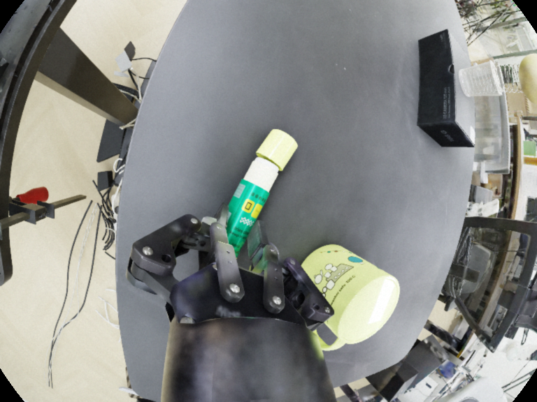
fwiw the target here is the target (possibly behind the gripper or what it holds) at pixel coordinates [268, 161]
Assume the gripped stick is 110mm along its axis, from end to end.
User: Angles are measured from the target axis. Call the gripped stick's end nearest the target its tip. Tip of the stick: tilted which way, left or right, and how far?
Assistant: 6° to the left
